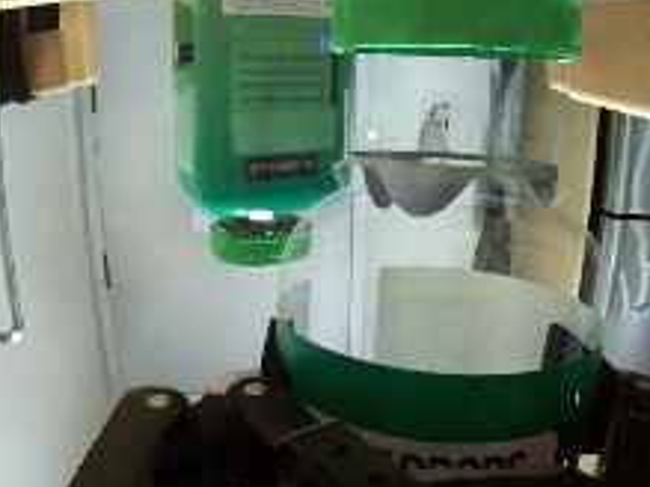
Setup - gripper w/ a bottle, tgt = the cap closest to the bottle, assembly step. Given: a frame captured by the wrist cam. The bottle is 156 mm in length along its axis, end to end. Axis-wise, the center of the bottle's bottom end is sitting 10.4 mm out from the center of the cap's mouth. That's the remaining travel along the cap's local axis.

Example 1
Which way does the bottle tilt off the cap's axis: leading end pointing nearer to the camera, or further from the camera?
Further
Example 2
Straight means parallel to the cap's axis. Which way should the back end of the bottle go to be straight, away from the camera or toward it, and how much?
Away from the camera, 5 degrees.
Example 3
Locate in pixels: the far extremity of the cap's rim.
[455, 55]
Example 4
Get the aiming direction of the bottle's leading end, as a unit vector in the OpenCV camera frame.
[0.02, -0.97, -0.23]
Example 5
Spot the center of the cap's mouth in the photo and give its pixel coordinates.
[455, 51]
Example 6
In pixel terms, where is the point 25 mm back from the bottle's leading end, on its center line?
[450, 202]
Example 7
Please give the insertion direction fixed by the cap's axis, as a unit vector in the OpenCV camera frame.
[0.01, -0.95, -0.30]
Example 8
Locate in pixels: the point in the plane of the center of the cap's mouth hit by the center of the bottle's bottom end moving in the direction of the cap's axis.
[456, 50]
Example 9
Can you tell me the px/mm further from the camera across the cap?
0.2
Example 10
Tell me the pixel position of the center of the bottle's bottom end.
[455, 94]
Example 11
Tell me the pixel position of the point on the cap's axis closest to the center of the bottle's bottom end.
[454, 94]
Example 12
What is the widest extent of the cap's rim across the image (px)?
235 px
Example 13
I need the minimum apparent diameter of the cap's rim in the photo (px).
10 px
